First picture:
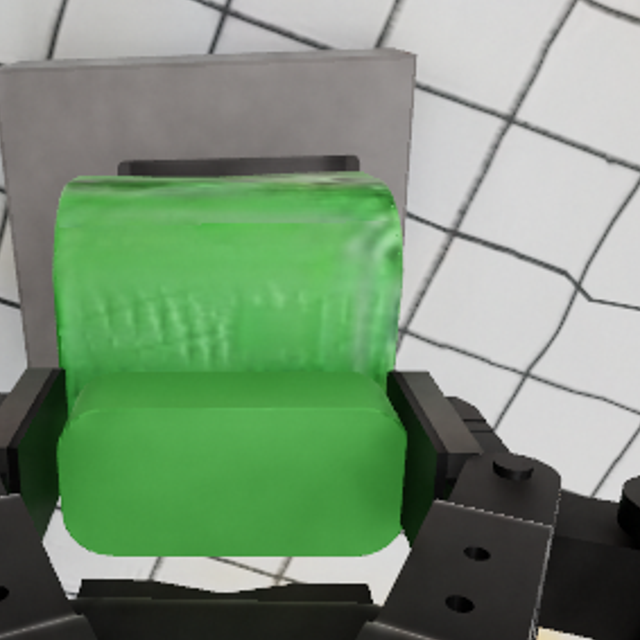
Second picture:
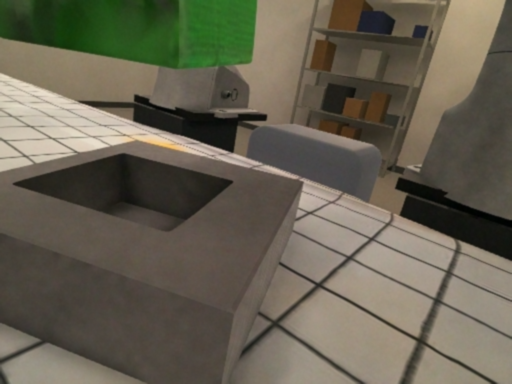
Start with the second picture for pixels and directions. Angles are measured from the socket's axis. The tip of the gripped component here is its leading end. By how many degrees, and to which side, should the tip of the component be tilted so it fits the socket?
3.6° to the left

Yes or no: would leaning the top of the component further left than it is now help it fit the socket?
no

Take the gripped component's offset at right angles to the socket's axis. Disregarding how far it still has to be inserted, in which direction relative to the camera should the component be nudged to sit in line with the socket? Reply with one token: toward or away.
away

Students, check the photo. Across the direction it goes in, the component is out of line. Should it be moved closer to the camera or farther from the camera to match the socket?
Farther

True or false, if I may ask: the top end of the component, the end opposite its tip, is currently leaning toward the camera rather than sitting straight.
True

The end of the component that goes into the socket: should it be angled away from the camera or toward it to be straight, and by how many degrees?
Toward the camera, 3.9°

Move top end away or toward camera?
away
